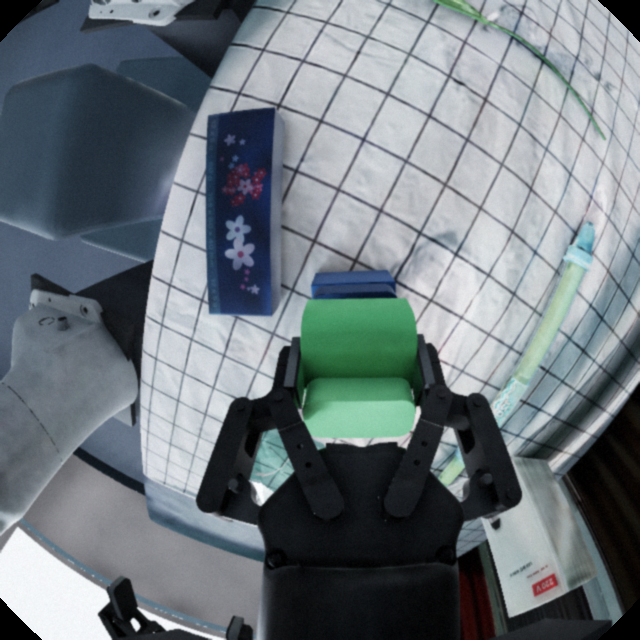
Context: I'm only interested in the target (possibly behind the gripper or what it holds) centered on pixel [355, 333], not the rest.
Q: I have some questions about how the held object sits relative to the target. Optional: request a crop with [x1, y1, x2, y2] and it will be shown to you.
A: [270, 250, 450, 430]
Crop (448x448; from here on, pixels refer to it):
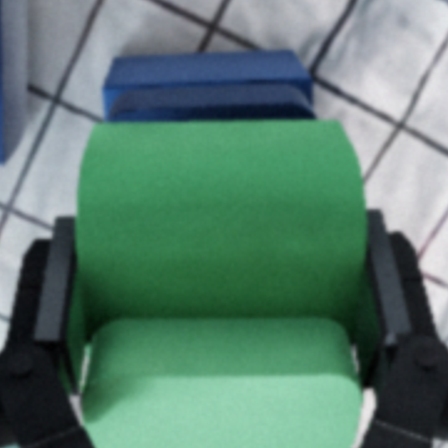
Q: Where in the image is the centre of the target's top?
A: (213, 207)
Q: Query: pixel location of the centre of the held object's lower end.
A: (217, 230)
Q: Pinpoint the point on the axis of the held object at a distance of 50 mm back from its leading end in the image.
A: (223, 347)
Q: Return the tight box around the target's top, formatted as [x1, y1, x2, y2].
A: [98, 101, 322, 300]
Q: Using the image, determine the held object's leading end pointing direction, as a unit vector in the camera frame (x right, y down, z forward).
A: [0.08, -0.42, 0.91]
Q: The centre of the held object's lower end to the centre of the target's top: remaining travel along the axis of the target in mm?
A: 13 mm
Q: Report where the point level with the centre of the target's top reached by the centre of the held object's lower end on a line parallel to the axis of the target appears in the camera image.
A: (215, 210)
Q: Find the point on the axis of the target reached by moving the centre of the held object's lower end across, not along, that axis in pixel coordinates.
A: (215, 228)
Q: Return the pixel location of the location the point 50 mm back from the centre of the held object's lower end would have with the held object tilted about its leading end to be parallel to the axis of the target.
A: (227, 341)
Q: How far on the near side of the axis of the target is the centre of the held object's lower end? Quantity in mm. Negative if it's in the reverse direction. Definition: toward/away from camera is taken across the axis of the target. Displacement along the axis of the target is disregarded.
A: -1
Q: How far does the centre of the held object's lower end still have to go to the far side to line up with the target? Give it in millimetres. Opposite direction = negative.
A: -1
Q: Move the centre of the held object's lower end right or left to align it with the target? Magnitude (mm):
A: 0 mm
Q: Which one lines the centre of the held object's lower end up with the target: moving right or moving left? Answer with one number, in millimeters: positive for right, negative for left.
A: 0
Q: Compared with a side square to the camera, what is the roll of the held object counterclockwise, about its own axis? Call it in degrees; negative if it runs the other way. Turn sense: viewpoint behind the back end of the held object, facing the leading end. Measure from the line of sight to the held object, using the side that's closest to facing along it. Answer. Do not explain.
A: -3
